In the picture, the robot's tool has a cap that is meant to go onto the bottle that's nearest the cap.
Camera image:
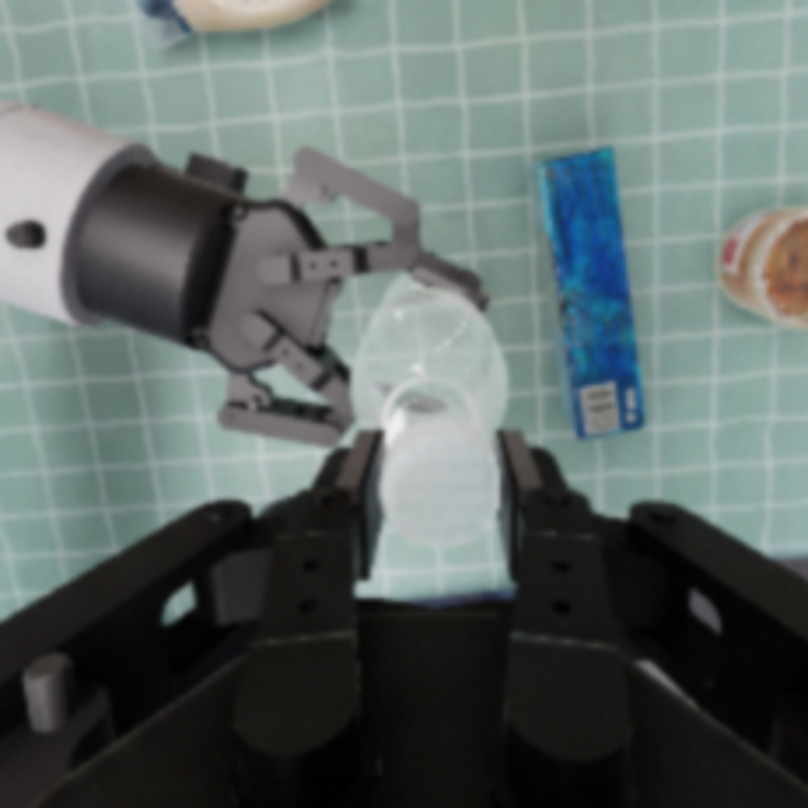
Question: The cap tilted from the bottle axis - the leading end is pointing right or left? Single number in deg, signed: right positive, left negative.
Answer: 0.8

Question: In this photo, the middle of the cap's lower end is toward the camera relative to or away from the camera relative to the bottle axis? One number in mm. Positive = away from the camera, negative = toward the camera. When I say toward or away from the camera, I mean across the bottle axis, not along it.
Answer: 2.1

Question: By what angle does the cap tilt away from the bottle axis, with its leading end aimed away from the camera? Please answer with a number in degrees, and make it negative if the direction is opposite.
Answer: 0.4

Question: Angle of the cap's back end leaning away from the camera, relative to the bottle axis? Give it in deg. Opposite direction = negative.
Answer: -0.4
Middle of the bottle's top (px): [430, 438]
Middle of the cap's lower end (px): [439, 470]
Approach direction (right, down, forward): [0.01, -0.22, 0.97]
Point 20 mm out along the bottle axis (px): [430, 468]
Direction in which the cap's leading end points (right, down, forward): [0.03, -0.22, 0.98]

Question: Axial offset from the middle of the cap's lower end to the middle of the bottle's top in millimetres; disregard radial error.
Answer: Can't tell exactly from this far: probably 6 to 25 mm. A closer look would help.
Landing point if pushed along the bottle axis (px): [438, 445]
